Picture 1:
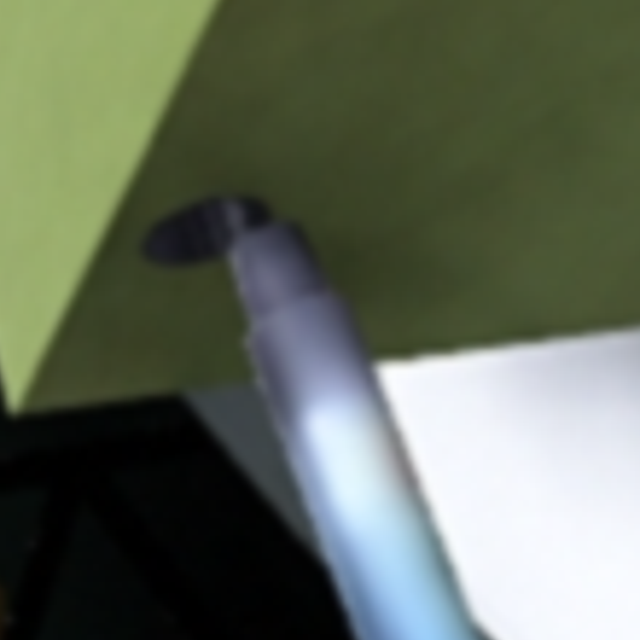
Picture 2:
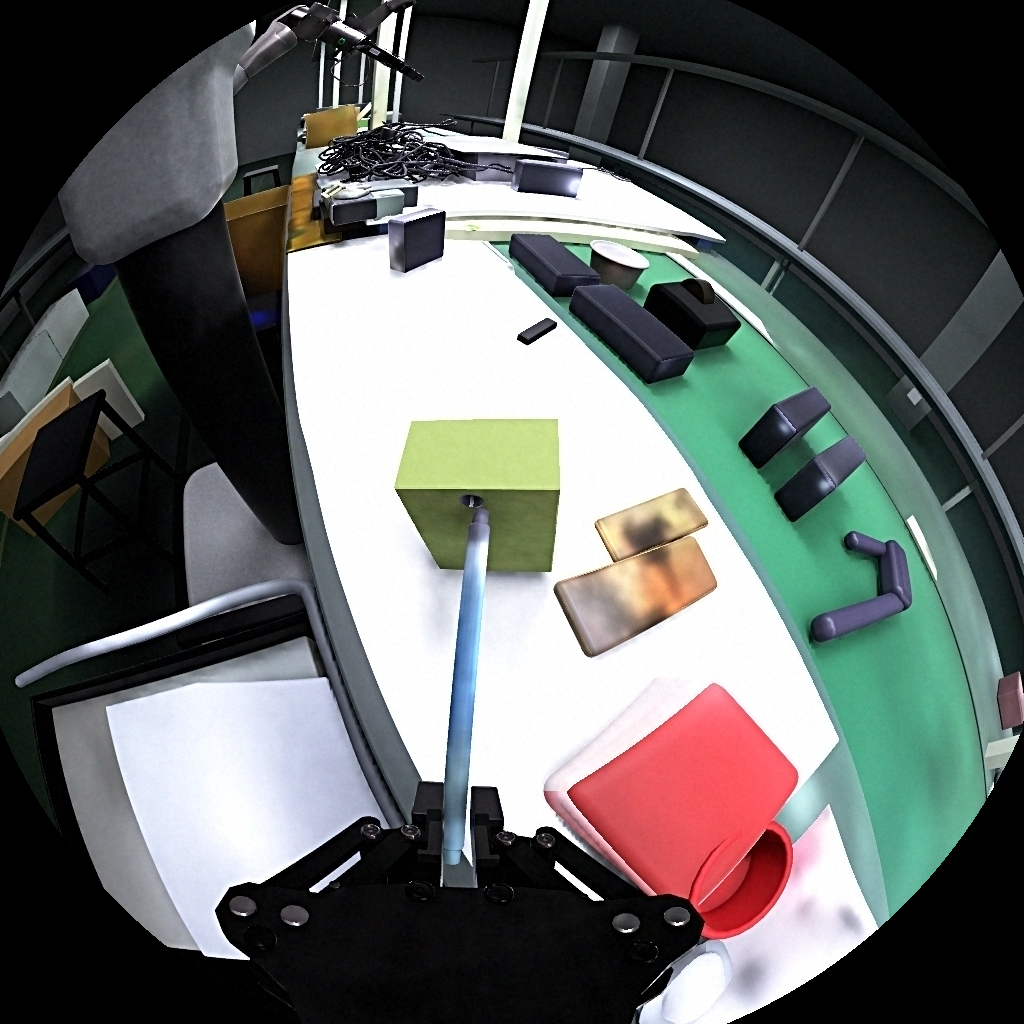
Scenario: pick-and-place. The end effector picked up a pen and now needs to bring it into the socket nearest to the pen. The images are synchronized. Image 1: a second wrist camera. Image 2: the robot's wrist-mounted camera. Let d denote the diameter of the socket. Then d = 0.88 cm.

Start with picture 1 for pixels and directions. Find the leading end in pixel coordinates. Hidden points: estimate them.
[266, 241]
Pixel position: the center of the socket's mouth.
[206, 232]
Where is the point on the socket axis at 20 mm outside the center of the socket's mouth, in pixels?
[286, 478]
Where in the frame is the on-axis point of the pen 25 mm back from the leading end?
[387, 557]
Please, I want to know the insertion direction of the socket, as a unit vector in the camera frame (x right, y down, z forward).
[-0.30, -0.93, 0.21]
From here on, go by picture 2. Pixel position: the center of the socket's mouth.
[471, 501]
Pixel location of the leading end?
[481, 511]
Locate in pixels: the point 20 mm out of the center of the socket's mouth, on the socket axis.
[466, 547]
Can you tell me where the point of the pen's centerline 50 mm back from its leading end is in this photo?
[467, 641]
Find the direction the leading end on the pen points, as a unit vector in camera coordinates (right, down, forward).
[0.07, -0.89, 0.45]
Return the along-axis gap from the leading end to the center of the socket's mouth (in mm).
3.2 mm
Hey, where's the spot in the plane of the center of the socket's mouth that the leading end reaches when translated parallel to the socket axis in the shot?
[482, 504]
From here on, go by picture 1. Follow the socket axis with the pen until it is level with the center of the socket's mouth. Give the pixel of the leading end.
[253, 202]
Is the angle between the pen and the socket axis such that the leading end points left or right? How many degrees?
left, 3°
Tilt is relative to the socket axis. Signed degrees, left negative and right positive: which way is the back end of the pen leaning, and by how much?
+3°
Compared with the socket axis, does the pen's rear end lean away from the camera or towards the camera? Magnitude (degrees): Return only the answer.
away, 3°
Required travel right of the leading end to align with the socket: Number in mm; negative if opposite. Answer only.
-3.9
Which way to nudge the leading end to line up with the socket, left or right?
left
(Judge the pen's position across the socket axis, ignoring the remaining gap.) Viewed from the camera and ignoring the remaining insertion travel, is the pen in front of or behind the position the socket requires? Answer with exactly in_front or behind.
in_front
